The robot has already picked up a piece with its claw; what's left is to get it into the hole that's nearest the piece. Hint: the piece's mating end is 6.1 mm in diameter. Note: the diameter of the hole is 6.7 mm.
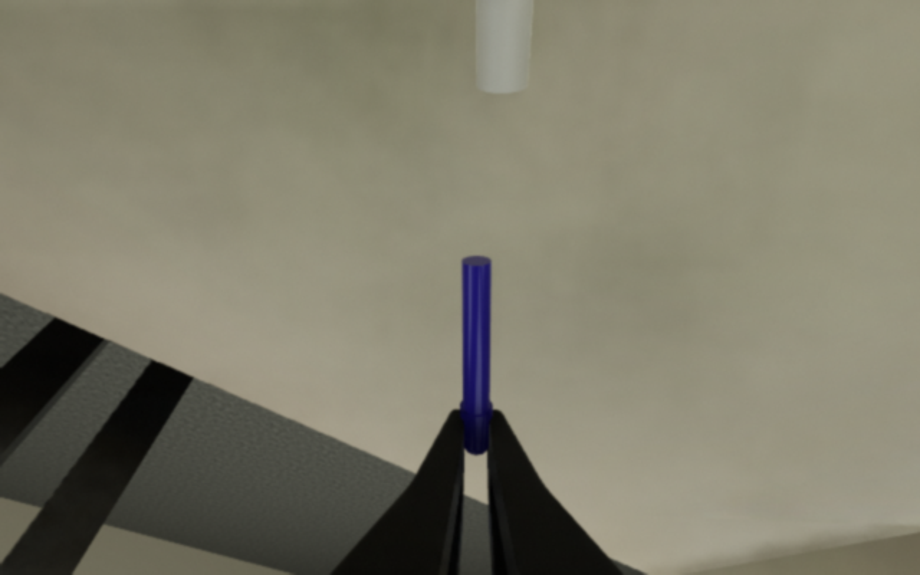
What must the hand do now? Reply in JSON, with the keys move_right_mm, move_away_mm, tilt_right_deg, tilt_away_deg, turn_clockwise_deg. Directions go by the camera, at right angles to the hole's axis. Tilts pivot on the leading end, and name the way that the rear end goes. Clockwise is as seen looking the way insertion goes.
{"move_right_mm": 4.3, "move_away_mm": 5.4, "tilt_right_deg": 0, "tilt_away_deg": 18, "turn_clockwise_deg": 0}
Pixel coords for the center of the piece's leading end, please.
[476, 260]
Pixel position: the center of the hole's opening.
[502, 85]
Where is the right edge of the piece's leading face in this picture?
[491, 260]
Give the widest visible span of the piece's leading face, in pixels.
30 px
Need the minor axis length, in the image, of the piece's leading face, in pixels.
10 px
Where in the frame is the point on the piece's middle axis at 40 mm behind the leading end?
[476, 417]
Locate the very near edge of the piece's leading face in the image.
[476, 265]
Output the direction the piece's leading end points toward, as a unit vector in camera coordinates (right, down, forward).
[-0.02, -0.92, -0.40]
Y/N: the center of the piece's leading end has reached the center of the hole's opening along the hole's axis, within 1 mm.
No
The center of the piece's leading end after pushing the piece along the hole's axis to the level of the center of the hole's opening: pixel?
[474, 96]
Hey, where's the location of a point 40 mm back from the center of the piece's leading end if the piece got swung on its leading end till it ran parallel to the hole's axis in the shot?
[477, 379]
